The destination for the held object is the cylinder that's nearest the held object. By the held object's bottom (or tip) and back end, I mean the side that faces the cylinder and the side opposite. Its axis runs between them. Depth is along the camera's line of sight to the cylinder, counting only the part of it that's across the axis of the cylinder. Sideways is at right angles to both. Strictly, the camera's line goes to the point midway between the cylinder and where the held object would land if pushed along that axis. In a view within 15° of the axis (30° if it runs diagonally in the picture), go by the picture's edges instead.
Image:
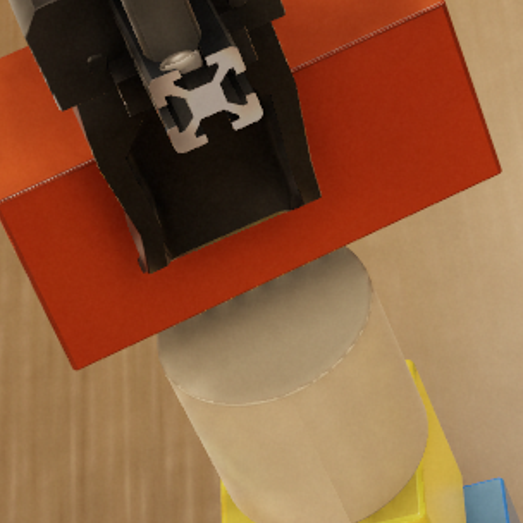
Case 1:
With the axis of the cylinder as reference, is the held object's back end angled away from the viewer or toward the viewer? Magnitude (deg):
away, 5°

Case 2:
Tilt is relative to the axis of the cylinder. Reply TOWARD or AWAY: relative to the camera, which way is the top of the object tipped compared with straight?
AWAY

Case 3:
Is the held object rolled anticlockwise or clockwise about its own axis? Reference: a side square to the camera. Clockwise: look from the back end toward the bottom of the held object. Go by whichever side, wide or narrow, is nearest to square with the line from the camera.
anticlockwise

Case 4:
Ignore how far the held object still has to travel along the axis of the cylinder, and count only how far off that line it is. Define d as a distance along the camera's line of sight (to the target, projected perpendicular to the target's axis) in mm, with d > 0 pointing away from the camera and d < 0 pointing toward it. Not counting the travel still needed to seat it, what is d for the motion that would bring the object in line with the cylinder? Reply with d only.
-9.2

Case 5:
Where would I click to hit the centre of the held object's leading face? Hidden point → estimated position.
(260, 209)

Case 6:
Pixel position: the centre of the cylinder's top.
(263, 314)

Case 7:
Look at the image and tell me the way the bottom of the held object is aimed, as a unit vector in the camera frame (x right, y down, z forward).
[0.21, 0.76, 0.62]

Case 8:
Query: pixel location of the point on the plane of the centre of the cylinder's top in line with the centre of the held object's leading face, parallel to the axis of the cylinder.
(280, 252)

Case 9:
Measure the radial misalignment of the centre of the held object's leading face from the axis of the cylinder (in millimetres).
10.7 mm
